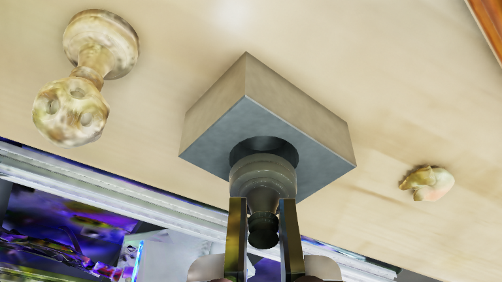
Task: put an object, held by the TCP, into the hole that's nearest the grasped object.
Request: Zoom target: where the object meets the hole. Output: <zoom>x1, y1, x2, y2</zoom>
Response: <zoom>190, 100, 370, 280</zoom>
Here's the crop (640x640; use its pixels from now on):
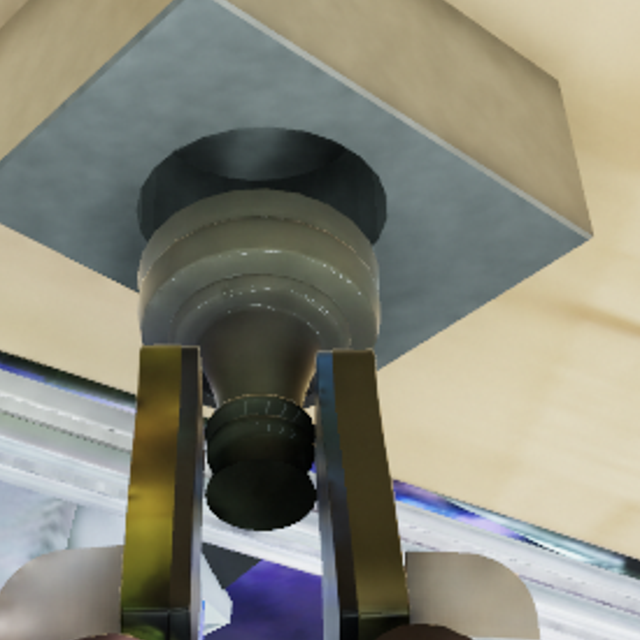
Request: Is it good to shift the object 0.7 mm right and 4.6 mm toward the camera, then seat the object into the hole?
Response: No. Swing the object's back end 8.8° away from the camera, pivoting on its leading end. Then make that move, and guide it straight in.
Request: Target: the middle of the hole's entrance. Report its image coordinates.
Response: (261, 214)
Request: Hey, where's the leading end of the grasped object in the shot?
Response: (258, 281)
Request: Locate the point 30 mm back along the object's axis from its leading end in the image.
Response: (260, 464)
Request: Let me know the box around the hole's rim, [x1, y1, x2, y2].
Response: [136, 126, 387, 291]
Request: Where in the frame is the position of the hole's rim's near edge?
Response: (260, 126)
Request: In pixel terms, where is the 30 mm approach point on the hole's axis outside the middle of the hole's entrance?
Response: (266, 410)
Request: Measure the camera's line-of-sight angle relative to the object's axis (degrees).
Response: 43.1°
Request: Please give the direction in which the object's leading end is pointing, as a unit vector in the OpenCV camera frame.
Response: [0.01, -0.61, 0.79]
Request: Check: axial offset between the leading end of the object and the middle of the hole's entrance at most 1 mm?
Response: No
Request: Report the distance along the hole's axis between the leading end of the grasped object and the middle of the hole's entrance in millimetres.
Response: 7.4 mm
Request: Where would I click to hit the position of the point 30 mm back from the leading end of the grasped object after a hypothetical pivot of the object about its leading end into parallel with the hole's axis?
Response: (261, 488)
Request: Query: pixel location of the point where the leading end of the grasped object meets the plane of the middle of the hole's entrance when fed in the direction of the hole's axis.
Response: (257, 237)
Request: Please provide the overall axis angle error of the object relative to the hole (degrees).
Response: 8.8°
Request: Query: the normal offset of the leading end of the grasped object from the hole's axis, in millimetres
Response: 4.7 mm
